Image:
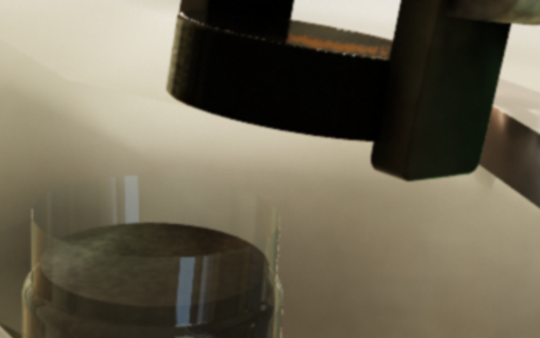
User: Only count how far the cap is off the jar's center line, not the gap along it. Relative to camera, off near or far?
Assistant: Far
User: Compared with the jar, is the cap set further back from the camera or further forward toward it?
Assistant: Further back
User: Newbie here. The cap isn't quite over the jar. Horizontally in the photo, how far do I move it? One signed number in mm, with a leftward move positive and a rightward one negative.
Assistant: +22 mm
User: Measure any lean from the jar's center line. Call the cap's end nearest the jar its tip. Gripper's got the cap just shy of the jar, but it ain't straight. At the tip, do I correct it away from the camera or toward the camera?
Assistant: Away
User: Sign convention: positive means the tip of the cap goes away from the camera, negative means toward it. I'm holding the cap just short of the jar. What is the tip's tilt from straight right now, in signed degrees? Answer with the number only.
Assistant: -5
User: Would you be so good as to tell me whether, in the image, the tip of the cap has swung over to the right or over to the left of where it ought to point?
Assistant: It has swung 6° over to the left.
